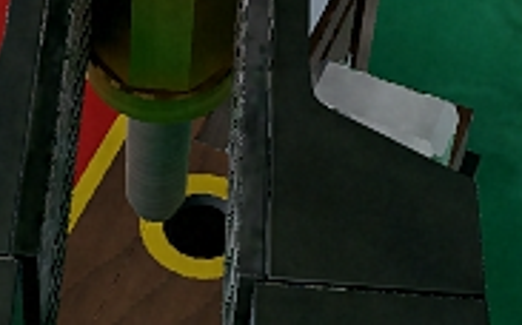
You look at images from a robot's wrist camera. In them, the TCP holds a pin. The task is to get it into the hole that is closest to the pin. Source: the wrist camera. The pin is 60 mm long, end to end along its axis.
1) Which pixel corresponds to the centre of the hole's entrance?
(202, 225)

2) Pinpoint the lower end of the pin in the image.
(155, 205)

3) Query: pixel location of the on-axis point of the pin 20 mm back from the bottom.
(161, 86)

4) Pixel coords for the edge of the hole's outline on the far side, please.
(204, 196)

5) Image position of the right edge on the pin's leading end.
(180, 207)

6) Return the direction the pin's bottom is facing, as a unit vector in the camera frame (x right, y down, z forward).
[-0.02, 0.68, 0.73]

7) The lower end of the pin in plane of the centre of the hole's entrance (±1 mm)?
no

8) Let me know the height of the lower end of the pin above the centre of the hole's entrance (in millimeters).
7

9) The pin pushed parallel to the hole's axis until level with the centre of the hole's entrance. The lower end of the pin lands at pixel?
(153, 250)

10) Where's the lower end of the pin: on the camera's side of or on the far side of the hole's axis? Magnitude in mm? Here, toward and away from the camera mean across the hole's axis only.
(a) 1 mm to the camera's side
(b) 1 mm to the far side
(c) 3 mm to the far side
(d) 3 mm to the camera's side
d

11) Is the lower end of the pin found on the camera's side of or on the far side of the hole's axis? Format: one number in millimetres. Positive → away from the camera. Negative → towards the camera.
-3

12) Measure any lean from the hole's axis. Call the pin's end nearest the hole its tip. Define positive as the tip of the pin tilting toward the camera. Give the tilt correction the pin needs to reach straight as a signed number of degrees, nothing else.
5

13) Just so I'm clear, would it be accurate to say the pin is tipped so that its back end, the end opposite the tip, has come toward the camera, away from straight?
Yes

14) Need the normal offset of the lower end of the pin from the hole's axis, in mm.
6
